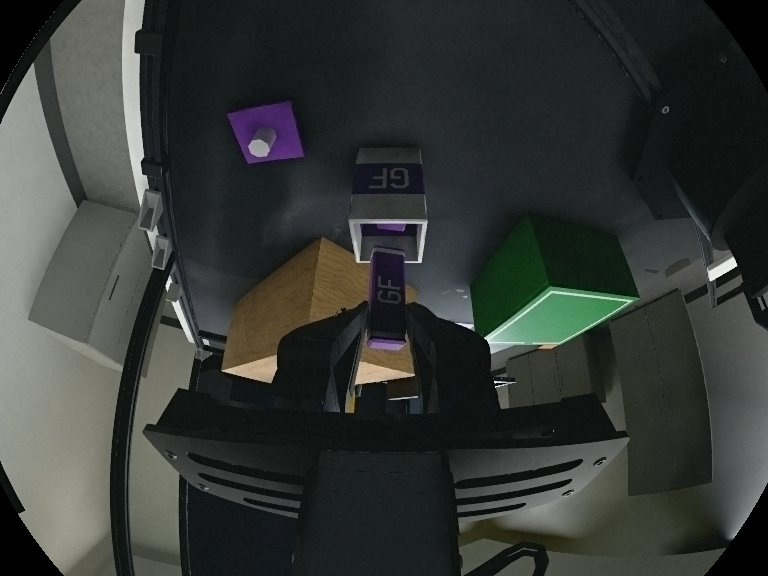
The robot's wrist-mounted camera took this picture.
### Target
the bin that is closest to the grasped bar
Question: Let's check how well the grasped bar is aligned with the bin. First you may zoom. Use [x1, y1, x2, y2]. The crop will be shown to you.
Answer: [310, 180, 530, 400]
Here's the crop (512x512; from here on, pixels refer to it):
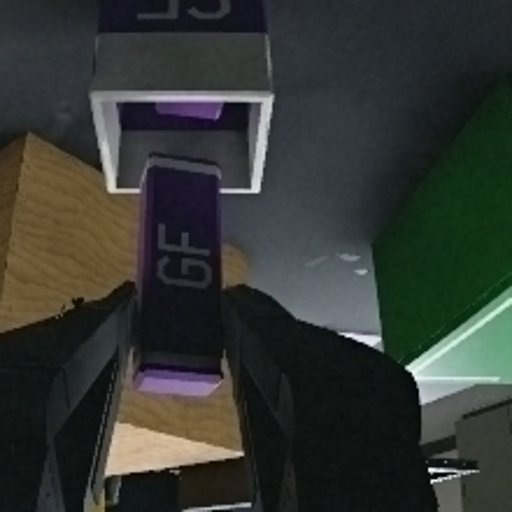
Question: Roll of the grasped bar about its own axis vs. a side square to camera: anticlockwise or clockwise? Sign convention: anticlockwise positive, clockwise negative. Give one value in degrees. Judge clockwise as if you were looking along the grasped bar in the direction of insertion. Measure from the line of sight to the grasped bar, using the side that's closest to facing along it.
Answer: -13
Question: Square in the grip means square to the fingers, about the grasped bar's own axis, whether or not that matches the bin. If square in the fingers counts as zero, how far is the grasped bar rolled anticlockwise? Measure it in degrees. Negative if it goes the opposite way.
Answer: -14
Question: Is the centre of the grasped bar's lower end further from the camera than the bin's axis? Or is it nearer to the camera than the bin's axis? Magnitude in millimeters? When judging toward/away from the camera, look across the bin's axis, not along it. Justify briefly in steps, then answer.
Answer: Leading end at (179, 166), bin at (182, 148)
Gap along the axis ≈ 11.7 mm
Pushed straight in, it lands at (180, 133)
Its miss has a component of 15.5 px nearer to the camera
Scale that way ≈ 2.05 px/mm
Offset = 15.5 / 2.05 = 7.6 mm
Answer: Nearer, 7.6 mm
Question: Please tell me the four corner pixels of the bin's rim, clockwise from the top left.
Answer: (100, 101), (262, 101), (251, 189), (115, 189)
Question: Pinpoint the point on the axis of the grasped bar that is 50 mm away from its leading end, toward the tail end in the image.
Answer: (177, 332)
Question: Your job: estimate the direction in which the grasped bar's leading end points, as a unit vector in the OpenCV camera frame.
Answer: [0.02, -0.87, 0.50]
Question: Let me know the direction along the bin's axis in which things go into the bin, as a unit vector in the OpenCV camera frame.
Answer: [0.02, -0.88, 0.47]
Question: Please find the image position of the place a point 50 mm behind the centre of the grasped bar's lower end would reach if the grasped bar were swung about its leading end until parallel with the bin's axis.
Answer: (176, 335)
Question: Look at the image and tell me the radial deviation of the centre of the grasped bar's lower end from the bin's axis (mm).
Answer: 7.6 mm
